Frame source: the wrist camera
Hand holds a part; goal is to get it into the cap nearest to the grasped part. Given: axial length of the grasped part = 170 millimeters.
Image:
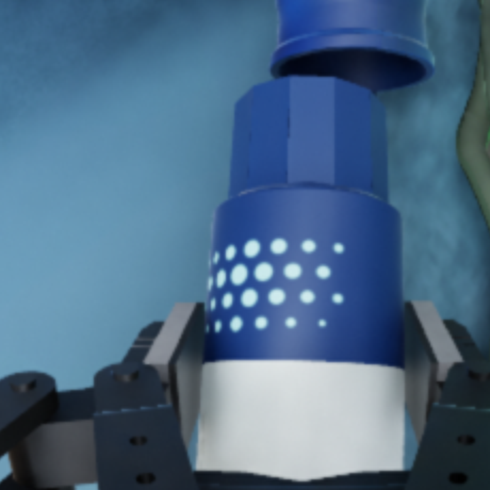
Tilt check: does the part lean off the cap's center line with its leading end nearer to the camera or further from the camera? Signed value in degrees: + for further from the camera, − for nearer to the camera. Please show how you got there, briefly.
If it were straight, the part would be seen about 77° from end-on
It's seen about 62° from end-on
Its rear end leans 77 - 62 = 15° nearer to the camera, so its leading end points further from the camera
=> 15
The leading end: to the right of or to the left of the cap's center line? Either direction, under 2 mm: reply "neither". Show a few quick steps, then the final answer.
Leading end at (310, 113), cap at (352, 73)
Gap along the axis ≈ 13.6 mm
Pushed straight in, it lands at (310, 66)
Its miss has a component of 42.0 px to the left
Scale that way ≈ 3.53 px/mm
Offset = 42.0 / 3.53 = 11.9 mm
=> Left
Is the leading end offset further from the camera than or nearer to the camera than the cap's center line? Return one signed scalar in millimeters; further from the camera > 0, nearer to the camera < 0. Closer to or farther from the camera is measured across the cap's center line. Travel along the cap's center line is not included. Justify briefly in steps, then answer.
Leading end at (310, 113), cap at (352, 73)
Gap along the axis ≈ 13.6 mm
Pushed straight in, it lands at (310, 66)
Its miss has a component of 6.3 px nearer to the camera
Scale that way ≈ 1.0 px/mm
Offset = 6.3 / 1.0 = 6.3 mm
=> -6.3
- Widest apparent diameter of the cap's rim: 149 px
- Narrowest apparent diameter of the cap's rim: 41 px
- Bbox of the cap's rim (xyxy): [277, 50, 427, 91]
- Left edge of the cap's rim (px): (277, 73)
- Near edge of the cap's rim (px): (354, 49)
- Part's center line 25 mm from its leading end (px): (308, 199)
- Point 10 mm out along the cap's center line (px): (352, 106)
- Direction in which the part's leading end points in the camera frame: [0.04, -0.94, 0.33]
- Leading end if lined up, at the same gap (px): (352, 119)
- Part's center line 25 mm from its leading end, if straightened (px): (309, 204)
